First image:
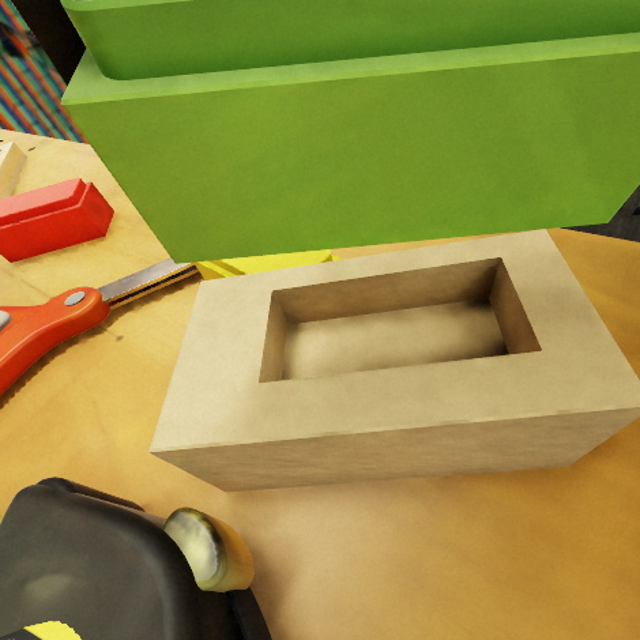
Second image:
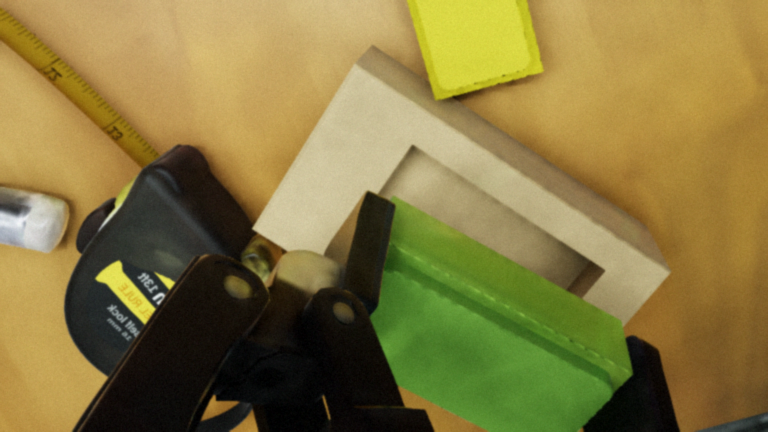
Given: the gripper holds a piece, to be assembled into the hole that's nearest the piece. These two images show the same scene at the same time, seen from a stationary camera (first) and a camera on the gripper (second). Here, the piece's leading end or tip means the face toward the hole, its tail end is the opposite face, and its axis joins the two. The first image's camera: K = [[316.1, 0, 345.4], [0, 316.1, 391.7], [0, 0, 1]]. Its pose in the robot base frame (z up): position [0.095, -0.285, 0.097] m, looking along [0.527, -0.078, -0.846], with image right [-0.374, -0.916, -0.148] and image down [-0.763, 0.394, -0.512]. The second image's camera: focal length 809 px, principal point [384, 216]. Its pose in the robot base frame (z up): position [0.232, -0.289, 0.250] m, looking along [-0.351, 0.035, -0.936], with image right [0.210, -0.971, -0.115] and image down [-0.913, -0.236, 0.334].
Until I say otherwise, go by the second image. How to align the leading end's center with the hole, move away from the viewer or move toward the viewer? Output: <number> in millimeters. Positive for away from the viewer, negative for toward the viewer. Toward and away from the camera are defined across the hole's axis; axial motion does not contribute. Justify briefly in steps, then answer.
The second image: leading end at [473, 304], hole at [476, 252]
The first image: leading end at [378, 174], hole at [387, 316]
Let g be the gap along the axis, d the offset away from the second image's camera, and s the offset to the right in the second image
s ≈ -0.3 mm
In the second image it looks 12.7 mm out along the axis: 0.38 g + 0.93 d = 12.7
In the first image it looks 22.9 mm out along the axis: 0.7 g - 0.57 d + 0.43 s = 22.9
Solving: g = 33.0 mm, d = 0.2 mm
Final answer: -0.2

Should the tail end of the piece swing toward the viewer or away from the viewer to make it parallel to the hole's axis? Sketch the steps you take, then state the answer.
Leading end at [473, 304]
20 mm back along its center line: [472, 358]
If it were straight, that would be at [472, 344]
The difference has a component of 14.8 px away from the viewer
At about 4.02 px/mm, that's 14.8 / 4.02 = 3.7 mm
Its tail end leans asin(3.7 / 20) = 11° that way, so its leading end points toward the viewer
Final answer: toward

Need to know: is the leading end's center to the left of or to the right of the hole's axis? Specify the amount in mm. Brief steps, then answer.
Leading end at [473, 304], hole at [476, 252]
Gap along the axis ≈ 33.3 mm
Pushed straight in, it lands at [474, 253]
Its miss has a component of 1.2 px to the left
Scale that way ≈ 3.58 px/mm
Offset = 1.2 / 3.58 = 0.3 mm
Final answer: left, 0.3 mm

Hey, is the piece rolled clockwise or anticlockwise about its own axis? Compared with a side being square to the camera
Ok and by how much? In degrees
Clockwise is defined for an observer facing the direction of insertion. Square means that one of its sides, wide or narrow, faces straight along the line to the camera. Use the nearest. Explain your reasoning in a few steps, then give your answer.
Across its leading end, its midline runs from [359, 243] to [581, 362]
Square to the camera, that would run from [343, 300] to [607, 308]
So it's rolled about 32° clockwise
Final answer: clockwise, 32 degrees

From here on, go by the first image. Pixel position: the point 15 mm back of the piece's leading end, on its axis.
[386, 48]

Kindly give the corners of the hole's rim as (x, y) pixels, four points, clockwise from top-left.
[270, 290], [500, 257], [544, 350], [258, 383]

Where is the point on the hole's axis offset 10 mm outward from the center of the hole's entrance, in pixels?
[385, 284]

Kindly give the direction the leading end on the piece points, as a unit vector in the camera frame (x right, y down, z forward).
[0.04, 0.38, 0.92]

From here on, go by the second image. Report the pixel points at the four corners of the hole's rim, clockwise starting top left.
[411, 143], [605, 270], [536, 353], [349, 234]

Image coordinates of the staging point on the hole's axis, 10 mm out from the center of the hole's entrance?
[475, 266]

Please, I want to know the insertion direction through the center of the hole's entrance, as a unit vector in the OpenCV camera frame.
[0.11, -0.33, 0.94]

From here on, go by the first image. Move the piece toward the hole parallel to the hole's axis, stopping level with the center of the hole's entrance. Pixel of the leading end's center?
[386, 317]
